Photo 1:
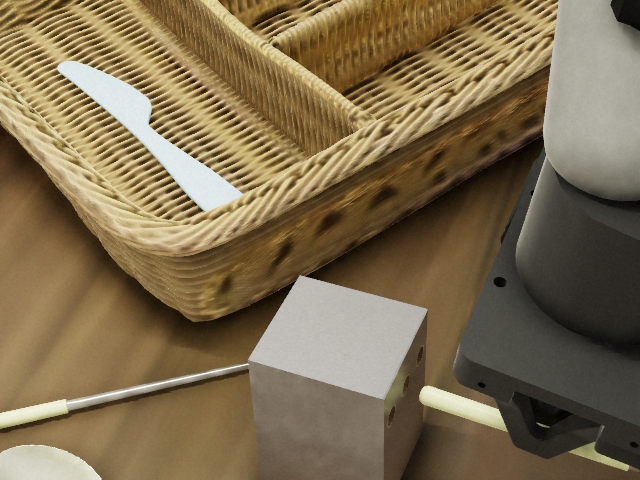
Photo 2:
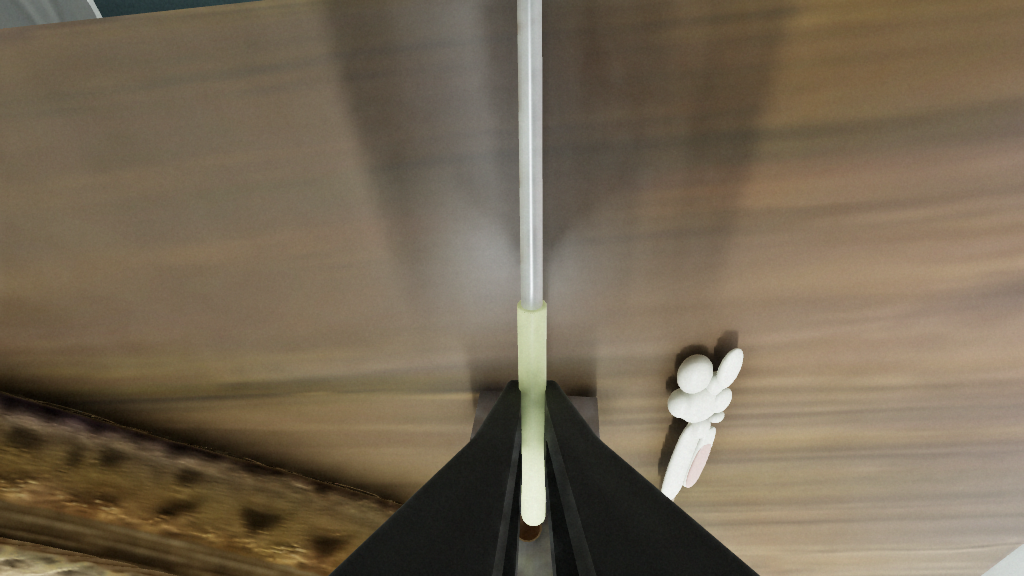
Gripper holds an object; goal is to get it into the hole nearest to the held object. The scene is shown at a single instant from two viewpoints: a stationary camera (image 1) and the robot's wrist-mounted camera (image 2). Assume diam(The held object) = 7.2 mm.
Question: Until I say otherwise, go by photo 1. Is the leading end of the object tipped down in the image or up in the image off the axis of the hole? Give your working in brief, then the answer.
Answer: Leading end at x=420, y=393
50 mm back along its center line: x=549, y=436
If it were straight, that would be at x=550, y=430
The difference has a component of 5.7 px down in the image
At about 2.75 px/mm, that's 5.7 / 2.75 = 2.1 mm
Its rear end leans asin(2.1 / 50) = 2° that way, so its leading end points up in the image
Answer: Up
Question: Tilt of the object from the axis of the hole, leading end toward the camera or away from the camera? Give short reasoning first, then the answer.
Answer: If it were straight, the object would be seen about 79° from end-on
It's seen about 82° from end-on
Its rear end leans 82 - 79 = 3° away from the camera, so its leading end points toward the camera
Answer: Toward
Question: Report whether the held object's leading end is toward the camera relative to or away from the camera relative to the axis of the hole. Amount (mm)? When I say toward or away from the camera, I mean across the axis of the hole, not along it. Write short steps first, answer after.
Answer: Photo 1: leading end at x=420, y=393, hole at x=406, y=385
Photo 2: leading end at x=533, y=517, hole at x=527, y=527
Let g be the gap along the axis, d the offset away from photo 1's camera, and s the offset downward in photo 1
s ≈ 1.4 mm
In photo 1 it looks 6.0 mm out along the axis: 0.98 g + 0.21 d = 6.0
In photo 2 it looks 2.5 mm out along the axis: 0.42 g + 0.75 d + 0.5 s = 2.5
Solving: g = 6.4 mm, d = -1.2 mm
Answer: 1.2 mm toward
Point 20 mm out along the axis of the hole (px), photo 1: x=456, y=399
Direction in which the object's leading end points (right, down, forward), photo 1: [-0.92, -0.28, 0.26]
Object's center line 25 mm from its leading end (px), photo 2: x=533, y=467
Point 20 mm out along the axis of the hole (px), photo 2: x=526, y=494
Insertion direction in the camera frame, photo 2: [0.03, 0.80, 0.59]
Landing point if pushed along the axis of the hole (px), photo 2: x=533, y=527
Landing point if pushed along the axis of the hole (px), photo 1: x=404, y=388
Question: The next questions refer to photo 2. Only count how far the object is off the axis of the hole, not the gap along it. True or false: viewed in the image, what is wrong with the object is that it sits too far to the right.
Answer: True
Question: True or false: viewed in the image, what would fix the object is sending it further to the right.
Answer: False
